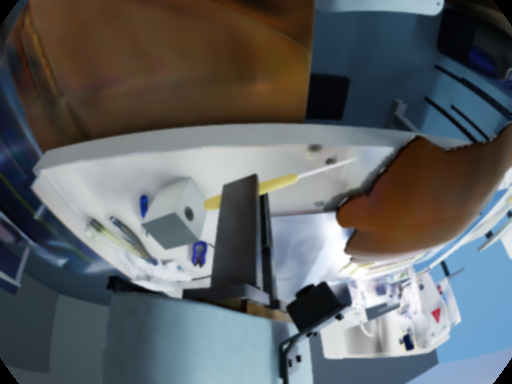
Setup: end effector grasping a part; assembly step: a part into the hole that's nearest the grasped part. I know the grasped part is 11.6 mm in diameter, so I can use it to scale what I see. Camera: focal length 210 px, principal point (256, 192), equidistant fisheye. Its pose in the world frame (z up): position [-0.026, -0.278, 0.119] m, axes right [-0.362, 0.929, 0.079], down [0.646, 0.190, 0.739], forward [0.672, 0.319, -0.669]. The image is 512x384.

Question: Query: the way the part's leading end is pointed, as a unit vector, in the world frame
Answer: [0.73, -0.68, -0.07]

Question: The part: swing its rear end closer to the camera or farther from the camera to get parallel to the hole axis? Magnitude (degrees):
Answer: 5° farther

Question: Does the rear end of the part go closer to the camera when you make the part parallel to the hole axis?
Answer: No

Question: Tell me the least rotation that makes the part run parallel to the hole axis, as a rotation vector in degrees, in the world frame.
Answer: [-3, -3, -3]

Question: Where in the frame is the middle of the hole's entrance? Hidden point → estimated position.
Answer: (189, 213)

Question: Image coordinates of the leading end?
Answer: (205, 206)

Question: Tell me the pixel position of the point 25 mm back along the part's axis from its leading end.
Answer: (229, 198)

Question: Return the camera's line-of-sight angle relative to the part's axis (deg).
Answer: 57

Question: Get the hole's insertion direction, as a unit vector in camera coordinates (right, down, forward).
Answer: [-0.92, 0.31, 0.23]

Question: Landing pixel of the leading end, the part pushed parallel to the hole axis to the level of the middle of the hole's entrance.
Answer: (187, 212)

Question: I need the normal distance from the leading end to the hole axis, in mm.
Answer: 3.5
